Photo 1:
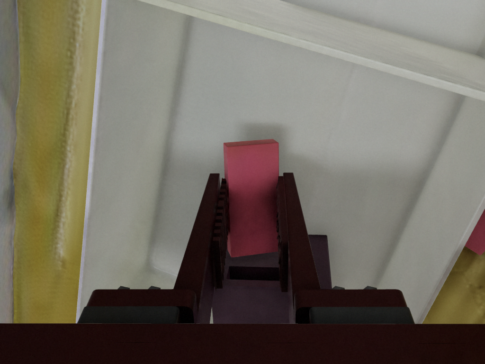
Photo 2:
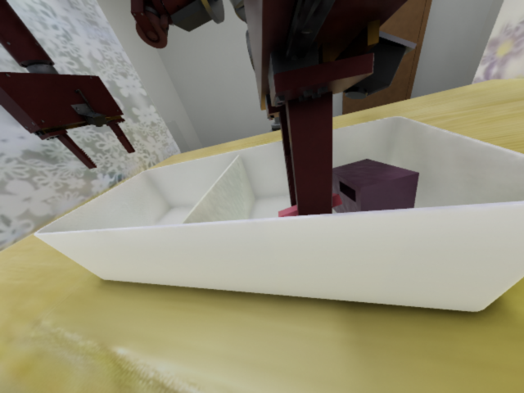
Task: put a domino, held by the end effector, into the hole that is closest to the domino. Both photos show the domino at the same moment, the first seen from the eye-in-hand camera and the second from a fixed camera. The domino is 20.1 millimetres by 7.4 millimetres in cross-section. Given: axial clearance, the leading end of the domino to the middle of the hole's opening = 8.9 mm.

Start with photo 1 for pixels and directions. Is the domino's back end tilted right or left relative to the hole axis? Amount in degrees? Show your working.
Leading end at [253, 250]
30 mm back along its center line: [251, 180]
If it were straight, that would be at [250, 184]
The difference has a component of 1.1 px right
At about 2.59 px/mm, that's 1.1 / 2.59 = 0.4 mm
Its back end leans asin(0.4 / 30) = 1° that way, so its leading end points left
So: 1 degree right

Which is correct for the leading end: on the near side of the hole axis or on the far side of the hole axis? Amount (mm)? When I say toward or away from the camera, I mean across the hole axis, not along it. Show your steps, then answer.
Photo 1: leading end at [253, 250], hole at [254, 273]
Photo 2: leading end at [335, 197], hole at [346, 190]
Let g be the gap along the axis, d the offset away from photo 1's camera, and s the offset to the right in photo 1
s ≈ 0.0 mm
In photo 1 it looks 9.0 mm out along the axis: 0.82 g + 0.58 d = 9.0
In photo 2 it looks 2.7 mm across the axis (down is positive): 0.92 d - 0.39 s = 2.7
Solving: g = 8.9 mm, d = 2.9 mm
So: 2.9 mm to the far side

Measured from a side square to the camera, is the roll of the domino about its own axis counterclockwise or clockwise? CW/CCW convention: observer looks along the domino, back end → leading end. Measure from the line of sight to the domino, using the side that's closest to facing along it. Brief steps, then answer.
Across its leading end, its midline runs from [229, 253] to [276, 247]
Square to the camera, that would run from [228, 251] to [277, 250]
So it's rolled about 14° counterclockwise
So: counterclockwise

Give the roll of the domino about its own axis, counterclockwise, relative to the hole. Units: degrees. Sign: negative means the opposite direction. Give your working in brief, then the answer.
Across its leading end, its midline runs from [229, 253] to [276, 247]
Matched to the hole, that would run from [229, 250] to [278, 251]
So it's rolled about 20° counterclockwise
So: 20

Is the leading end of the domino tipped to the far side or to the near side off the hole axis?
near side

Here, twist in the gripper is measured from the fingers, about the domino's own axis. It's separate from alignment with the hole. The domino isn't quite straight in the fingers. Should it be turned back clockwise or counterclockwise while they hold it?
It should be turned back clockwise, 16 degrees.

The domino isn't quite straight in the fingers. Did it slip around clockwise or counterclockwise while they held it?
It slipped around counterclockwise, 16 degrees.
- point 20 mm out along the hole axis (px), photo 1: [252, 231]
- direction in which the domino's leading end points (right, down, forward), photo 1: [0.03, 0.95, 0.30]
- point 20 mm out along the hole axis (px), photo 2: [320, 197]
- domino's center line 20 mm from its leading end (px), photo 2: [310, 206]
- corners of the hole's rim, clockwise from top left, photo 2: [339, 180], [355, 190], [355, 202], [339, 190]
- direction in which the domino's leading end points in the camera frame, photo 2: [0.92, -0.37, -0.12]
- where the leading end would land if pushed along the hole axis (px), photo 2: [347, 194]
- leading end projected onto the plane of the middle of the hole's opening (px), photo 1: [254, 269]

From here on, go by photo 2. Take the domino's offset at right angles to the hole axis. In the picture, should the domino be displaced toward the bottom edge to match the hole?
No

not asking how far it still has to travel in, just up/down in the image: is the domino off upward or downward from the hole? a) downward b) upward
a
